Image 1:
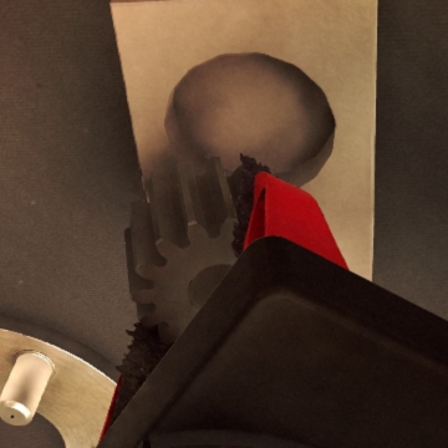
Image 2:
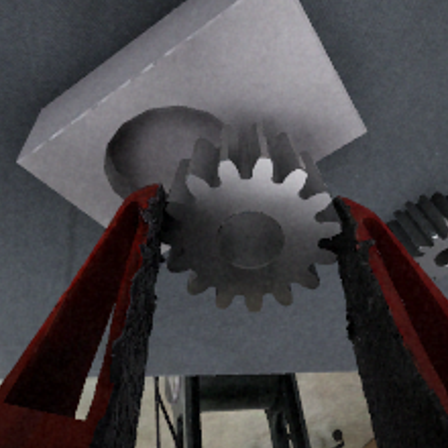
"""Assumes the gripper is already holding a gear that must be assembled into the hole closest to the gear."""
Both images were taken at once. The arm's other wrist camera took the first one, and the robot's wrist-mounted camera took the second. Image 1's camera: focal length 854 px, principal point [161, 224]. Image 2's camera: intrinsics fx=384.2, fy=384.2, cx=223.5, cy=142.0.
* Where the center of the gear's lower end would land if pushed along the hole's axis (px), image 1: [217, 185]
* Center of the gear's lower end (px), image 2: [246, 191]
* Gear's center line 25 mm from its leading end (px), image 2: [250, 240]
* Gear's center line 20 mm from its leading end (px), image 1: [217, 276]
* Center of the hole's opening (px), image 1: [248, 129]
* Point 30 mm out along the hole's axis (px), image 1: [230, 199]
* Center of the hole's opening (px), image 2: [174, 165]
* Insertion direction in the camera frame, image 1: [0.21, -0.62, 0.76]
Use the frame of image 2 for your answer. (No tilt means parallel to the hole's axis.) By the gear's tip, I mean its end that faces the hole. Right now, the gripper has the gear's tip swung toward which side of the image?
Right
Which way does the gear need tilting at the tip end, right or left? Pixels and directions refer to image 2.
Left
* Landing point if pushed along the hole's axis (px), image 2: [235, 155]
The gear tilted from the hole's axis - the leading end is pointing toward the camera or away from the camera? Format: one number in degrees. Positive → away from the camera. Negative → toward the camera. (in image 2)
+16
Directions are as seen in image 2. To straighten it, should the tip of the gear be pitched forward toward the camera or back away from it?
The tip should be pitched forward toward the camera.
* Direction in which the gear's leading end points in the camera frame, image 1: [-0.09, -0.59, 0.80]
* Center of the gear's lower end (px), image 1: [206, 225]
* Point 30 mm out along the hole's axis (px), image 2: [179, 234]
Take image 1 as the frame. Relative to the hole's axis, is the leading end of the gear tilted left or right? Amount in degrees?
Left, 17 degrees
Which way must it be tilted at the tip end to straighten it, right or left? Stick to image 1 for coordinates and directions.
right
